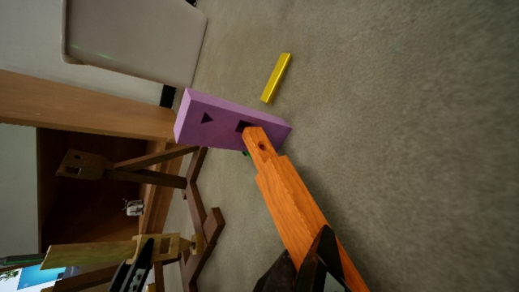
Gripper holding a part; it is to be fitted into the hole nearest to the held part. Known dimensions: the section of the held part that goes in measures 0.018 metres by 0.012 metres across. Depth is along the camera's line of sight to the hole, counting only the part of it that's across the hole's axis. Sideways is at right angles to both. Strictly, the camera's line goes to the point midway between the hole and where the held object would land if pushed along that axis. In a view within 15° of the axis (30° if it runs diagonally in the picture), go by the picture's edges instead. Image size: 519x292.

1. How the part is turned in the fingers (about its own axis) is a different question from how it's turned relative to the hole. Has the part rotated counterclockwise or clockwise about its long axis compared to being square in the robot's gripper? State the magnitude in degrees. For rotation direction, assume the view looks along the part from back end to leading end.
Counterclockwise, 8 deg

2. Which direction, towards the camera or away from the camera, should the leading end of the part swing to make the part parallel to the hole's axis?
Away

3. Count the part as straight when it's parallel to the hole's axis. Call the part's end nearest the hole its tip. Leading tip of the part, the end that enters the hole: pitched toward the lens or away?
Toward the lens

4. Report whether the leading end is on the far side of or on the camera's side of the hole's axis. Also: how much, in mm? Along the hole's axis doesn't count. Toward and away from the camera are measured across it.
Far side, 5.1 mm

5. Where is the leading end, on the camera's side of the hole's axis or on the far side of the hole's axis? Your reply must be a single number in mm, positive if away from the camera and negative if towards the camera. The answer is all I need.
5.1

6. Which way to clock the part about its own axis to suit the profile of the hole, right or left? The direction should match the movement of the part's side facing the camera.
Right

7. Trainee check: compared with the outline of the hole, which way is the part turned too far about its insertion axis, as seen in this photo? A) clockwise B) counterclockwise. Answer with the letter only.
B

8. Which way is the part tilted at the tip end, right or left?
Right

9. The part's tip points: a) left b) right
b

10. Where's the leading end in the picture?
(251, 131)

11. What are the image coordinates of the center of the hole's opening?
(245, 127)

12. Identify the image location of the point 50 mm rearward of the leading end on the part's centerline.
(274, 174)

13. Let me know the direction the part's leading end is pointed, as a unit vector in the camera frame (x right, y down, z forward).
[-0.40, -0.76, 0.52]

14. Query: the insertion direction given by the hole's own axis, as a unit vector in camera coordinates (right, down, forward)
[-0.45, -0.61, 0.65]

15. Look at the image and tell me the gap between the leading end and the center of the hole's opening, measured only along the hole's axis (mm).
3.3 mm

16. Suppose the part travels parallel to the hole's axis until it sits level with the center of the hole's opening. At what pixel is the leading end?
(250, 129)

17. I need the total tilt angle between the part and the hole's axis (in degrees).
12 deg
